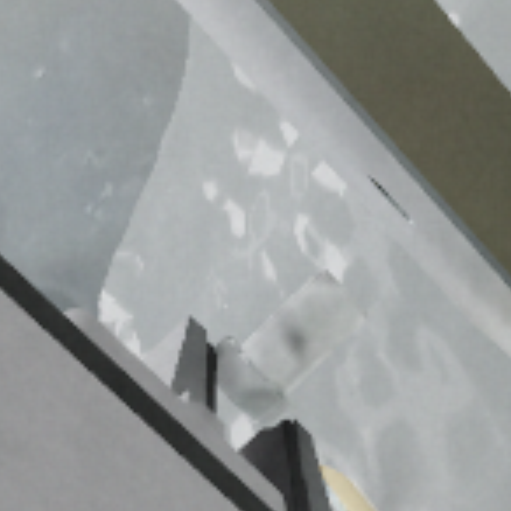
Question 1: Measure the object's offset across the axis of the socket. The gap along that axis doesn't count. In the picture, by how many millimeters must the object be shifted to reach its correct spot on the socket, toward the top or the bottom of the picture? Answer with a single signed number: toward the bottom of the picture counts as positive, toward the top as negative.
-5.3 mm

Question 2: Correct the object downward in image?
No

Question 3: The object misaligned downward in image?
Yes
